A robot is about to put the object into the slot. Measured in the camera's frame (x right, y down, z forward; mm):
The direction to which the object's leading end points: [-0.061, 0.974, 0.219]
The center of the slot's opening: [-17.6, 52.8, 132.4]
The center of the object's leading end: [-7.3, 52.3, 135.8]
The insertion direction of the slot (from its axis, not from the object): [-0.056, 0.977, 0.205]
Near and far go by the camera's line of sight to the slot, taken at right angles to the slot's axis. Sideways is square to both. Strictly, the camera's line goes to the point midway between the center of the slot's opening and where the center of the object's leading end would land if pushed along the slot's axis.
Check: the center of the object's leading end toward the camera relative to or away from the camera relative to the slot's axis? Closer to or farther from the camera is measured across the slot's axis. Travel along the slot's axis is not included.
away
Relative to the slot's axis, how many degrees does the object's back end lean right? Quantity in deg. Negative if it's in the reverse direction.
0
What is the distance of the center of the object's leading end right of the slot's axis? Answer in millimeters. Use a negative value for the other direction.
+10.5
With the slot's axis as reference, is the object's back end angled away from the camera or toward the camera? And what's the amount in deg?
toward, 1°
